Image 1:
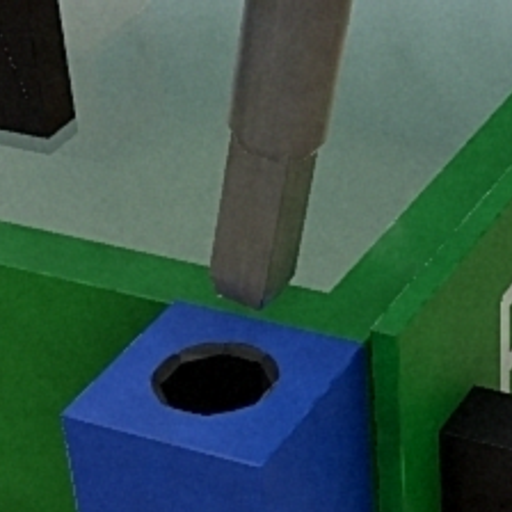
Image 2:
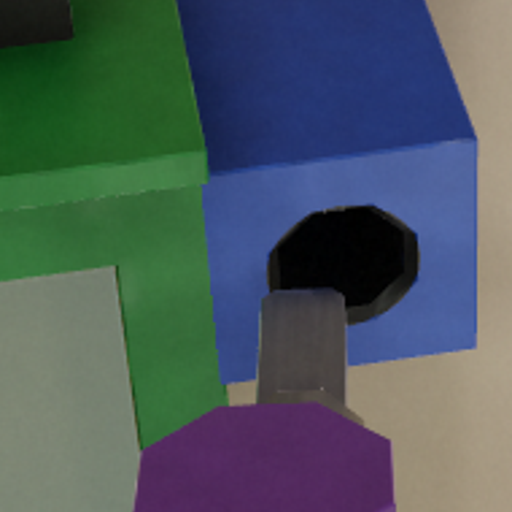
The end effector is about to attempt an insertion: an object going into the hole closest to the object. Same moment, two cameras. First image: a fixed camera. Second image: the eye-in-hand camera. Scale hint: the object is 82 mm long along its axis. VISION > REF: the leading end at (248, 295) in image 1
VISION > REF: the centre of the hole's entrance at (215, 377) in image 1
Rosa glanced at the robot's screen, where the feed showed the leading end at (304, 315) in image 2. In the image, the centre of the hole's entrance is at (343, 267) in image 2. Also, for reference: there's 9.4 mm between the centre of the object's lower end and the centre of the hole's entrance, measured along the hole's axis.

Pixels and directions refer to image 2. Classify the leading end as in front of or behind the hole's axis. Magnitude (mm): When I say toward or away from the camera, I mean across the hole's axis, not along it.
in front, 3.4 mm
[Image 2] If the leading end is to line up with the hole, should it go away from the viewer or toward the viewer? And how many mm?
away, 3.4 mm
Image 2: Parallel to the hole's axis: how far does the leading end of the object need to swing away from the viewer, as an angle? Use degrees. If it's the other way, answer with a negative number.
-11.5
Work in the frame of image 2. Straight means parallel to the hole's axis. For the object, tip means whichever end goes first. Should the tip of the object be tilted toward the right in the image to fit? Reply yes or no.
no
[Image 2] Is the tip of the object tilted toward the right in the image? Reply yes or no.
yes
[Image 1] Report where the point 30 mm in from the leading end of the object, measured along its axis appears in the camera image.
(287, 64)
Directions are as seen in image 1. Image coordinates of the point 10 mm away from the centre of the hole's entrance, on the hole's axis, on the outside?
(207, 308)
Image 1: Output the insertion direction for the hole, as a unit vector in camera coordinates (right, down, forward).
[0.06, 0.77, 0.63]
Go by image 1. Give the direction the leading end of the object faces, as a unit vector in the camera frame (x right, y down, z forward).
[-0.16, 0.80, 0.58]
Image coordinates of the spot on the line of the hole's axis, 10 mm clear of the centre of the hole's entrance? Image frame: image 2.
(361, 331)
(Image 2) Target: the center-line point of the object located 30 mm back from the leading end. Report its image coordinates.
(302, 499)
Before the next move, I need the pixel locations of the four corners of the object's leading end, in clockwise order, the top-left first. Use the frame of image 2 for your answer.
(266, 285), (339, 282), (342, 344), (271, 347)
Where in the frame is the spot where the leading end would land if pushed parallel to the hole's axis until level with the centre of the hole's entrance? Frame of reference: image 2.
(290, 254)
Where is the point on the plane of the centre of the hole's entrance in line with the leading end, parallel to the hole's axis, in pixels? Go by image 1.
(254, 359)
